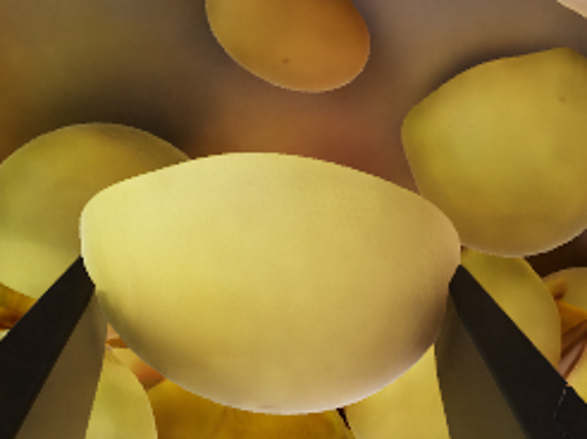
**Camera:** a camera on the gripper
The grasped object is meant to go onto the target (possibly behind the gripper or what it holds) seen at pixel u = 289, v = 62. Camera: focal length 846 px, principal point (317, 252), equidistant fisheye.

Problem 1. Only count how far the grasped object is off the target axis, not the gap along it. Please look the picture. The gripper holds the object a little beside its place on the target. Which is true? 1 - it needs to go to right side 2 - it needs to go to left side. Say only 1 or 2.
1

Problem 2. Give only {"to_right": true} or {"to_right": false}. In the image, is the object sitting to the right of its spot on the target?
{"to_right": false}

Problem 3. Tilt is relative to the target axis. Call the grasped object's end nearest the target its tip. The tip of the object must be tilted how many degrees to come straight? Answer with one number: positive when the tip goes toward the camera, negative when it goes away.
-11°

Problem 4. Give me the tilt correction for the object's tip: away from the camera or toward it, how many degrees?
Away from the camera, 11°

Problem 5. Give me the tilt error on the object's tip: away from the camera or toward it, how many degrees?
Toward the camera, 11°
